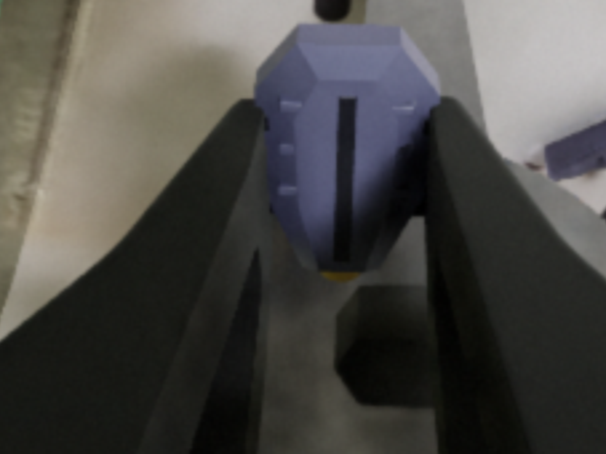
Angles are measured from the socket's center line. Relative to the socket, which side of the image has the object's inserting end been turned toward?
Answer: Right
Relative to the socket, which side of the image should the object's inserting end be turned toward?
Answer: Left
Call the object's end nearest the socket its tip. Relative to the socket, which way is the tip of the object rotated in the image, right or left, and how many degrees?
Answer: Right, 2 degrees
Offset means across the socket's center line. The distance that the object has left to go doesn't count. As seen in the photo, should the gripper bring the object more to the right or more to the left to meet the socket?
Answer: It should bring it more to the right.
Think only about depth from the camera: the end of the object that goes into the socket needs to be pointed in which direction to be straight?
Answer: Away from the camera
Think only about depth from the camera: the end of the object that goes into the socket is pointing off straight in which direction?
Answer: Toward the camera
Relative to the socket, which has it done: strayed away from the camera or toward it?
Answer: toward
